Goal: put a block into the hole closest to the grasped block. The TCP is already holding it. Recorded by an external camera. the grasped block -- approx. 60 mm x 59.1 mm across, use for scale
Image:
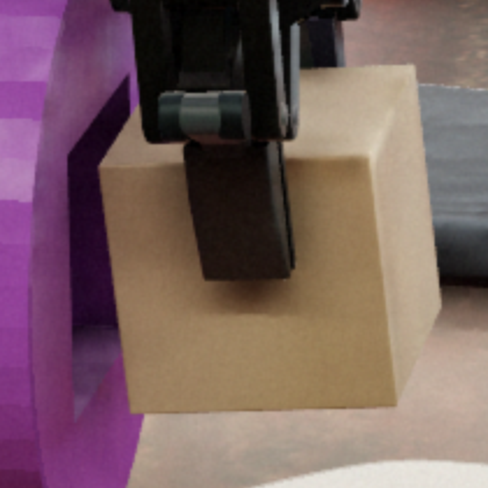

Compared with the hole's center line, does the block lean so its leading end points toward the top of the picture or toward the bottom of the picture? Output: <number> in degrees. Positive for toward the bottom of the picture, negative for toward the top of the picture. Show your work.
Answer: Leading end at [142, 242]
50 mm back along its center line: [360, 235]
If it were straight, that would be at [361, 253]
The difference has a component of 18.5 px toward the top of the picture
At about 4.49 px/mm, that's 18.5 / 4.49 = 4.1 mm
Its tail end leans asin(4.1 / 50) = 5° that way, so its leading end points toward the bottom of the picture
Answer: 5
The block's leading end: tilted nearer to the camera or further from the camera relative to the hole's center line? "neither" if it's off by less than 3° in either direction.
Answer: neither
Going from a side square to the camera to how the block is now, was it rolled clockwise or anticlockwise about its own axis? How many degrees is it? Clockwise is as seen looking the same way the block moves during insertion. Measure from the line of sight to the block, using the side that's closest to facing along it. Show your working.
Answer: Across its leading end, its midline runs from [126, 118] to [157, 364]
Square to the camera, that would run from [137, 110] to [146, 374]
So it's rolled about 21° anticlockwise
Answer: 21° anticlockwise
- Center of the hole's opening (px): [102, 245]
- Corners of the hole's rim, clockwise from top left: [129, 70], [134, 329], [73, 424], [67, 155]
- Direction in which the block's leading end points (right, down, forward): [-0.98, 0.03, 0.19]
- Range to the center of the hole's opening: 133.4 cm
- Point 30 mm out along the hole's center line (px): [233, 252]
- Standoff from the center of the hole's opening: 9.0 mm
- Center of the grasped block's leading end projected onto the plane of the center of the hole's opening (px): [103, 240]
